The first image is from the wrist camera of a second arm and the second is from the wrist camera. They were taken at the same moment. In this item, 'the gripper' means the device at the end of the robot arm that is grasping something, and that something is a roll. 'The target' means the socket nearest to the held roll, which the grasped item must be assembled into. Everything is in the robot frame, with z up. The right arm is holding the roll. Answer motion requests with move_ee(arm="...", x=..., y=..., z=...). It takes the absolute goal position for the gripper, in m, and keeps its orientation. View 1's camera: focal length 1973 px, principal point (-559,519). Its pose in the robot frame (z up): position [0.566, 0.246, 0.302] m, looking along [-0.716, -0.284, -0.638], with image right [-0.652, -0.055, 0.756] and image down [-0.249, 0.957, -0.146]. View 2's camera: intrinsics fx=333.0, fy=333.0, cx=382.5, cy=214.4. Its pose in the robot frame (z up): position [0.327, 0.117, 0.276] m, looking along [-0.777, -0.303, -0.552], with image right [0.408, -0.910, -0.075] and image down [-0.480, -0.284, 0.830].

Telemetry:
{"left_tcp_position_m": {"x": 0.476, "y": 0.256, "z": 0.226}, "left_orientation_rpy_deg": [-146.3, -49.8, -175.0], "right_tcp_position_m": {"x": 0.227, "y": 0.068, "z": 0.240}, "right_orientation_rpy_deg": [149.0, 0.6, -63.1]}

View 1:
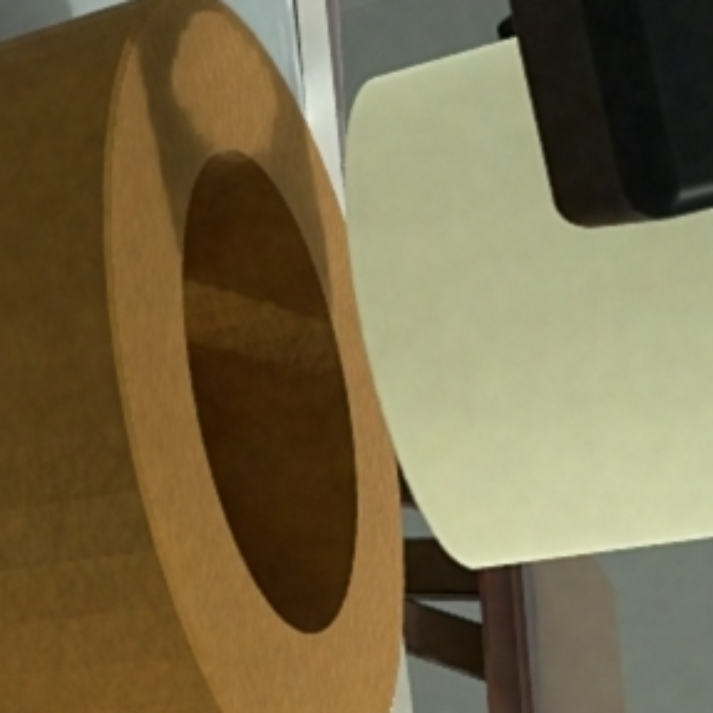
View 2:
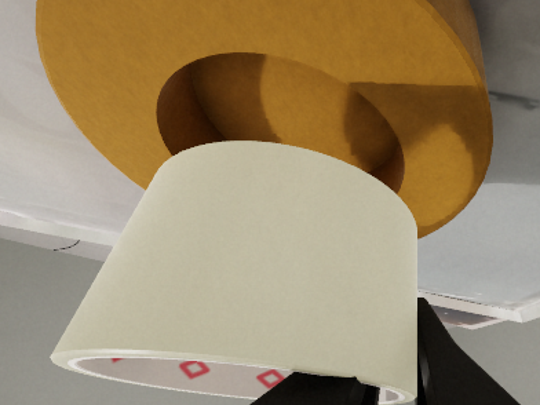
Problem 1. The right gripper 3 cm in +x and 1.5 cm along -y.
move_ee(arm="right", x=0.257, y=0.053, z=0.240)
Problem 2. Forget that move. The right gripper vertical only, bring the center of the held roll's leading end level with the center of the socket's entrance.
move_ee(arm="right", x=0.227, y=0.068, z=0.215)
